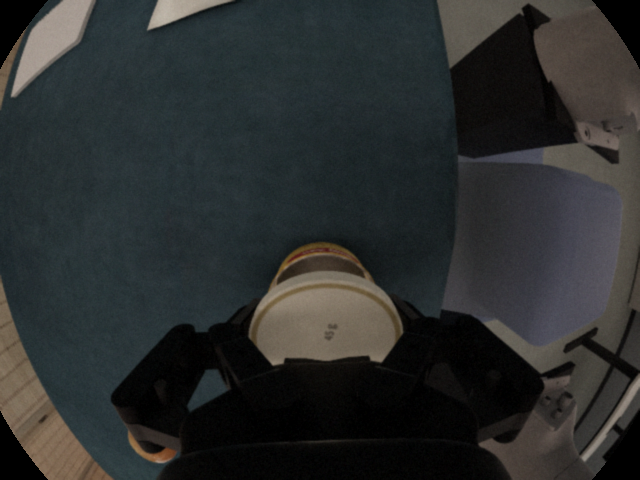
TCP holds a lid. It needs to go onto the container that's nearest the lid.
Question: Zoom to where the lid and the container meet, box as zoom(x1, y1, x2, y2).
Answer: zoom(190, 190, 460, 460)
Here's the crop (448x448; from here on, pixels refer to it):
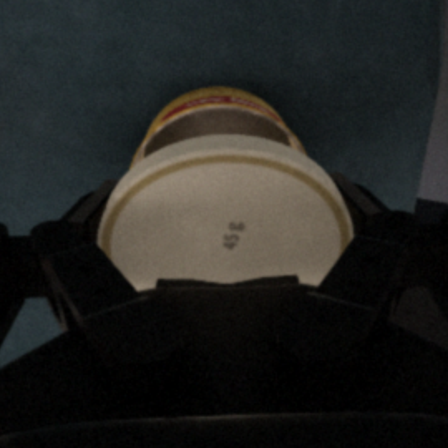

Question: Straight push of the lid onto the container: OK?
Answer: Not yet. Tilt the lid's tail end 8° towards the camera, pivoting on its leading end. Then guide it straight on.

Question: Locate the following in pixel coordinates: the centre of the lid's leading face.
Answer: (225, 243)

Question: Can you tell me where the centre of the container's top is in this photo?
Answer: (221, 195)

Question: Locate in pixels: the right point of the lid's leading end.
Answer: (345, 230)

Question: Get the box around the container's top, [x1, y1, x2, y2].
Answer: [126, 104, 313, 270]

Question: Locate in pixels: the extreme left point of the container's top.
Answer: (127, 201)

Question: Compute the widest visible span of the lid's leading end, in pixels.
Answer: 243

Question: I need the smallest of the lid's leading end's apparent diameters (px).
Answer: 184

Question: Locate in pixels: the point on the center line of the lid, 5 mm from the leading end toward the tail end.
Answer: (225, 254)

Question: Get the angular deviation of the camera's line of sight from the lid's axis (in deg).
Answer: 41

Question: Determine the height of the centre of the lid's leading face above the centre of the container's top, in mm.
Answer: 34.2

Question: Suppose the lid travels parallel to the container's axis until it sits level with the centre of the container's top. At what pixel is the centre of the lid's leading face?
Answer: (221, 196)

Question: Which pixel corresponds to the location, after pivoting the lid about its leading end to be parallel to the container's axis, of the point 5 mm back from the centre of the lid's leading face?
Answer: (226, 252)

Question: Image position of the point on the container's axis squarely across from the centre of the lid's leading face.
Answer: (225, 242)
